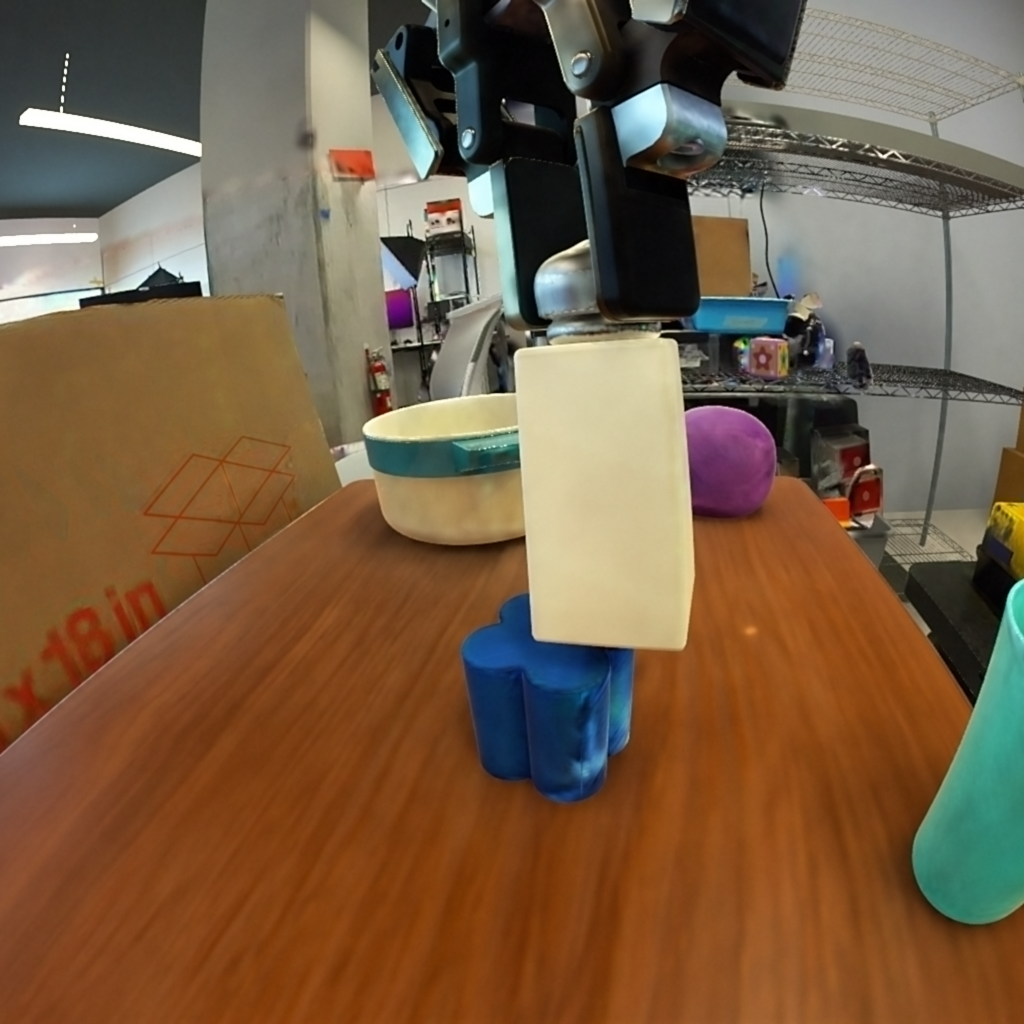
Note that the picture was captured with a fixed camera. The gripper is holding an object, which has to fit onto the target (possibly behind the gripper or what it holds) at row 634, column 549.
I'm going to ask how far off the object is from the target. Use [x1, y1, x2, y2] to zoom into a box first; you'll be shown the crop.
[290, 360, 840, 910]
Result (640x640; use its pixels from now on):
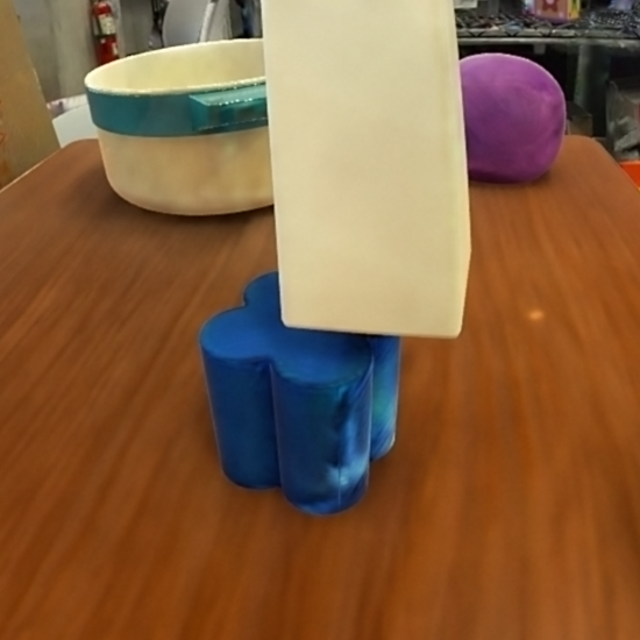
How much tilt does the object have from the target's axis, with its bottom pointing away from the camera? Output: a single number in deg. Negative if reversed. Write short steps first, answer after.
If it were straight, the object would be seen about 58° from end-on
It's seen about 61° from end-on
Its tail end leans 61 - 58 = 3° away from the camera, so its bottom points toward the camera
Answer: -3
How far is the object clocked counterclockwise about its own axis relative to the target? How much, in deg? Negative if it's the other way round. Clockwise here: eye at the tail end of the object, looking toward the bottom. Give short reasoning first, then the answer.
Across its bottom, its midline runs from (308, 284) to (466, 292)
Matched to the target, that would run from (313, 277) to (464, 300)
So it's rolled about 11° counterclockwise
Answer: 11
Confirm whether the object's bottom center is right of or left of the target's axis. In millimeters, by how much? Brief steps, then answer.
Bottom at (385, 288), target at (302, 319)
Gap along the axis ≈ 8.8 mm
Pushed straight on, it lands at (384, 325)
Its miss has a component of 82.6 px right
Scale that way ≈ 4.87 px/mm
Offset = 82.6 / 4.87 = 17.0 mm
Answer: Right, 17.0 mm
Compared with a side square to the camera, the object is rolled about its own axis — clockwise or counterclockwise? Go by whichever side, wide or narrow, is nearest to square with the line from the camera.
Clockwise
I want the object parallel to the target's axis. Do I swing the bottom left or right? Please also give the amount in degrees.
Left, 2°
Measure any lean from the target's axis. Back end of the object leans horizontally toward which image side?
Left
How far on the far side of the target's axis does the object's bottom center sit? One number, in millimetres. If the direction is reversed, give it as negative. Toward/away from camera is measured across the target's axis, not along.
-3.0
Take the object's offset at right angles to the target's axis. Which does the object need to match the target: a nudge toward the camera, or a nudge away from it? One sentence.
It needs a nudge away from the camera.
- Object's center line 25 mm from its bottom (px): (380, 166)
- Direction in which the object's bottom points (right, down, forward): [0.11, 0.95, 0.30]
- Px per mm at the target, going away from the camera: 2.8
